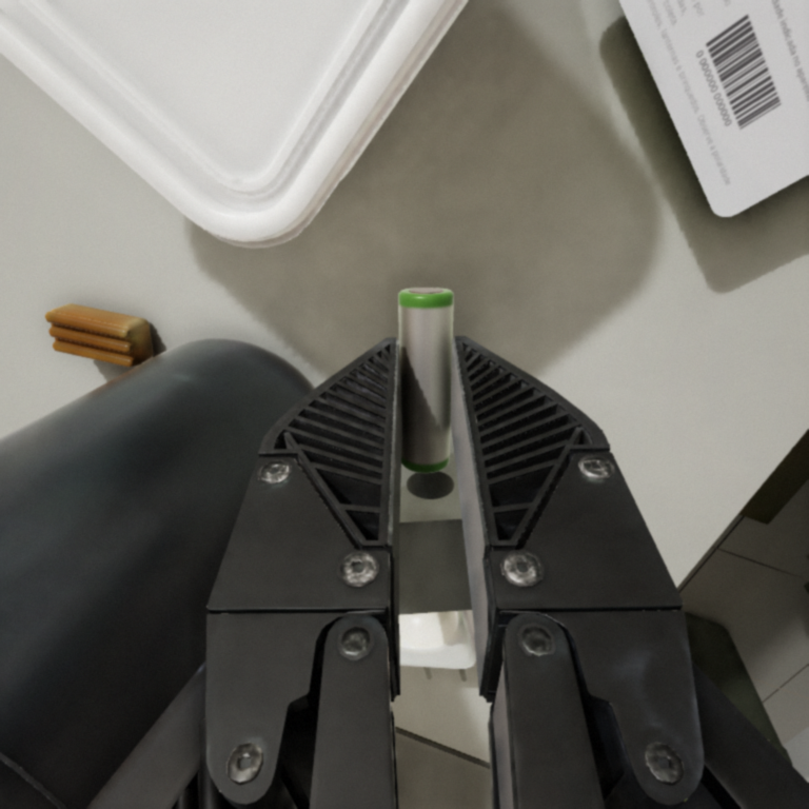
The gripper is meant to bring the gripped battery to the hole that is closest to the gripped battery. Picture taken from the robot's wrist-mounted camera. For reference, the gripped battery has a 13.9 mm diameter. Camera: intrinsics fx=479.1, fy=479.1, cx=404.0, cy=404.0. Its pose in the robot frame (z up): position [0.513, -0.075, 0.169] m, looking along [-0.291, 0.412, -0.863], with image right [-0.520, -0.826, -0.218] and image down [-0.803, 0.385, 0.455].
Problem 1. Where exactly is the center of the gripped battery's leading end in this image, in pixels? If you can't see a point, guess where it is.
[424, 465]
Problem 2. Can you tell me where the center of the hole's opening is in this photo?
[430, 484]
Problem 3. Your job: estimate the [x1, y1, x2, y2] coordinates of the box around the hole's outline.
[406, 470, 454, 499]
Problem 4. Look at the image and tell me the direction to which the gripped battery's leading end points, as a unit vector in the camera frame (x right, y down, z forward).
[0.01, 0.93, 0.37]
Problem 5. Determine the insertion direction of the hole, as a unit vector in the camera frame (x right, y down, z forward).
[0.02, 0.89, 0.46]
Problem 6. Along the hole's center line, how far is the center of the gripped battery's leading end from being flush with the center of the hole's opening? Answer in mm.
10.1 mm
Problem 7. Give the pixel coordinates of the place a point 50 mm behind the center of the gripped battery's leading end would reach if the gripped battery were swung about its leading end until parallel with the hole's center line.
[425, 295]
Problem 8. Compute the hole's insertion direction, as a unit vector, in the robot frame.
[-0.86, 0.52, 0.00]
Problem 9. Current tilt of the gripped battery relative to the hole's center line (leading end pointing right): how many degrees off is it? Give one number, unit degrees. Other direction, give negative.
0
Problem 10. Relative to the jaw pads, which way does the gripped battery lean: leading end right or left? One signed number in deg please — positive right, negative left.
-1
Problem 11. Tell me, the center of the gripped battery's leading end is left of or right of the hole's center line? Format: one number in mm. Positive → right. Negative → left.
-1.6
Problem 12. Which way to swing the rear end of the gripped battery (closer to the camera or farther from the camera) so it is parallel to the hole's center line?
closer
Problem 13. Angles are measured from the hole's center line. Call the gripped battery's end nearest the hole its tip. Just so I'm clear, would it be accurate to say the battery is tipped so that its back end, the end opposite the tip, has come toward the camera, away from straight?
No
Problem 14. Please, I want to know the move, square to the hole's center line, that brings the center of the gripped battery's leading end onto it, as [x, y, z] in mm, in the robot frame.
[-0.4, -0.6, -5.0]
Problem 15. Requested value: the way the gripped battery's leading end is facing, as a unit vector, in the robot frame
[-0.86, 0.50, 0.11]
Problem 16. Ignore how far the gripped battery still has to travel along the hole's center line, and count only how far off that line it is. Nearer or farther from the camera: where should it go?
farther
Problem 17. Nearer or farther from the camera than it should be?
nearer
